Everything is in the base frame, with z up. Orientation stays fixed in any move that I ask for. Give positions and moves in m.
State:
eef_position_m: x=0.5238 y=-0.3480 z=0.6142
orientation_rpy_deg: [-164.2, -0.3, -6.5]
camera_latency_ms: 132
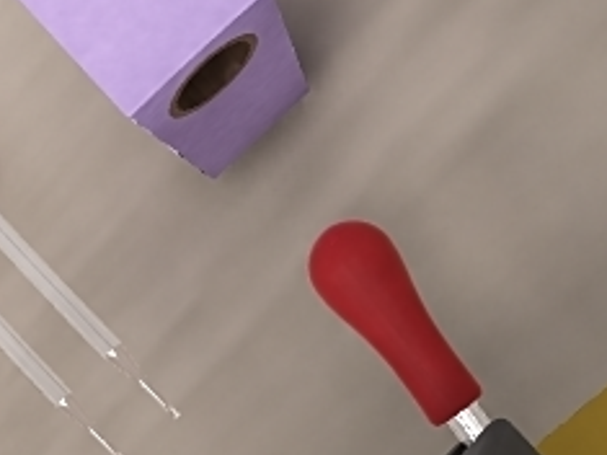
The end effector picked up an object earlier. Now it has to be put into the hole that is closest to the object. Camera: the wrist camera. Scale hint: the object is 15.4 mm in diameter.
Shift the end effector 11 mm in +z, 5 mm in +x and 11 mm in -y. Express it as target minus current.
x=0.0050 y=-0.0110 z=0.0110
